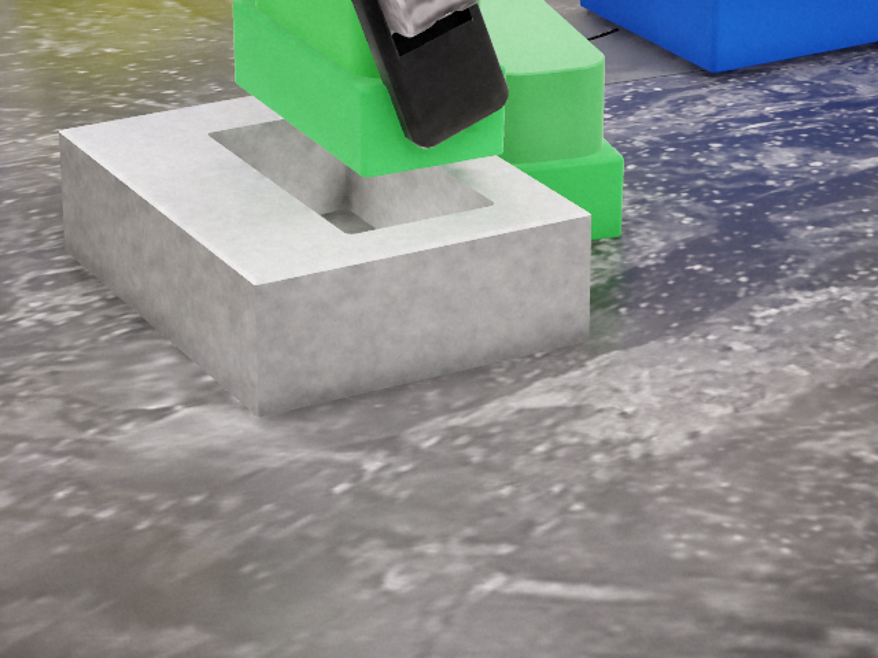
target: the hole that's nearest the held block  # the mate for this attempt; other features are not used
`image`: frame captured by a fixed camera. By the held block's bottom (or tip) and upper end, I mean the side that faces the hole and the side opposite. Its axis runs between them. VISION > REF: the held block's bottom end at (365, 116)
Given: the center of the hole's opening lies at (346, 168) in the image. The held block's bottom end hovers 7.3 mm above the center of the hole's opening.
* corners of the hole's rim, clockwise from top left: (205, 133), (346, 107), (497, 204), (347, 235)
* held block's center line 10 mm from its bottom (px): (365, 70)
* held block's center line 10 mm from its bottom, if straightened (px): (364, 70)
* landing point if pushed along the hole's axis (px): (365, 150)
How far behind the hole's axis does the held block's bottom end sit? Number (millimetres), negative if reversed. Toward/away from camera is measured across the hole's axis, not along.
10.0
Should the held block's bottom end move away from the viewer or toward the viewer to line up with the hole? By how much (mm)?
toward, 10.0 mm
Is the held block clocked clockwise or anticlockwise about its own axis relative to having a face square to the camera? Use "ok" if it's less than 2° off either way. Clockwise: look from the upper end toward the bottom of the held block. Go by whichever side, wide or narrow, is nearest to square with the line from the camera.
anticlockwise
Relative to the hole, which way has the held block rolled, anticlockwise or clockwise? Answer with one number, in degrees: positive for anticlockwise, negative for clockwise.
-1.6
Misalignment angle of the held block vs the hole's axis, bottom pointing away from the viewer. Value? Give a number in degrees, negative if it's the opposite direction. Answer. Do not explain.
0.1
